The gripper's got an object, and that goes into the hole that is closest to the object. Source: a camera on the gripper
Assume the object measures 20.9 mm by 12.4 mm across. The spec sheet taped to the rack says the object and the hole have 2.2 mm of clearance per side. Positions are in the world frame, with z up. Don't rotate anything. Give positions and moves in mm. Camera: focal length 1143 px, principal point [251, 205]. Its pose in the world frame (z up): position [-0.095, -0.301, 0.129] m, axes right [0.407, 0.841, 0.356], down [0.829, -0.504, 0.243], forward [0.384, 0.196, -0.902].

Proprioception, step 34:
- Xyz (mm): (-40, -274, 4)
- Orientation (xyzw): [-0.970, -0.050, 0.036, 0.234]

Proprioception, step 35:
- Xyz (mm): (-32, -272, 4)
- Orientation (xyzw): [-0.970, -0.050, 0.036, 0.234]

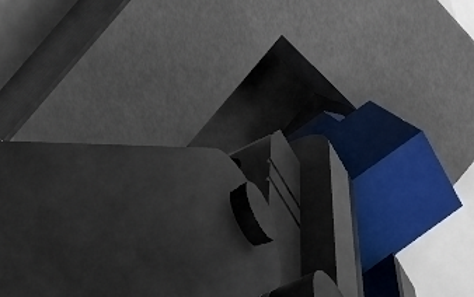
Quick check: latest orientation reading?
[-0.970, -0.050, 0.036, 0.234]

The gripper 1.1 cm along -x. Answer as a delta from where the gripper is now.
(-11, 0, 0)
